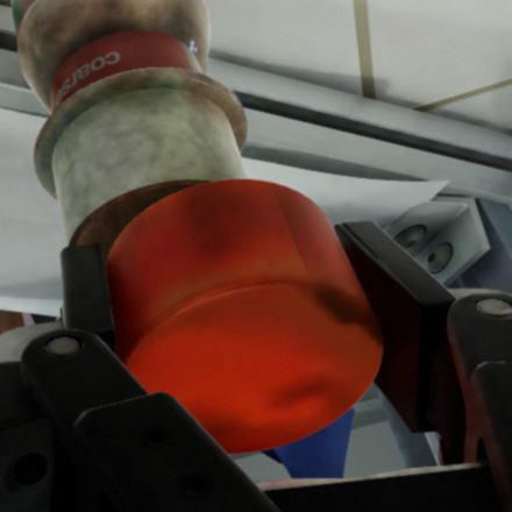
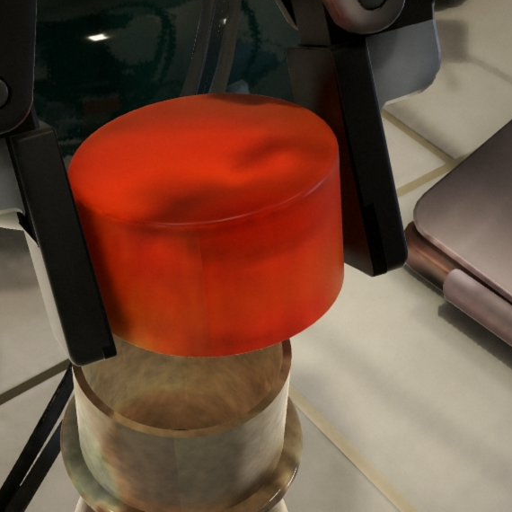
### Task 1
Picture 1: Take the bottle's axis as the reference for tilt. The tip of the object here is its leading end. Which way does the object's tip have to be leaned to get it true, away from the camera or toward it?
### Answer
Toward
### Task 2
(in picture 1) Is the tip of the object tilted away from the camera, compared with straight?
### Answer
Yes
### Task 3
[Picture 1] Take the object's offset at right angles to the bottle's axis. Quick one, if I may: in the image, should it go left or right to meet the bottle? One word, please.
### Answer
left
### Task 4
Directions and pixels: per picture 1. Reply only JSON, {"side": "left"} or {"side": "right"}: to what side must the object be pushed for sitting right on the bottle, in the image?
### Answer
{"side": "left"}
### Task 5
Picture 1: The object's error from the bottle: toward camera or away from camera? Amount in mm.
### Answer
Toward camera, 2 mm.
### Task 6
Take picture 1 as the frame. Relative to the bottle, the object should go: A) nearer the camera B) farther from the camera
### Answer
B
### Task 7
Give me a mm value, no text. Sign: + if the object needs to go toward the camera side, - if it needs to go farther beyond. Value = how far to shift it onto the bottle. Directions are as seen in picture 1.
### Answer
-2
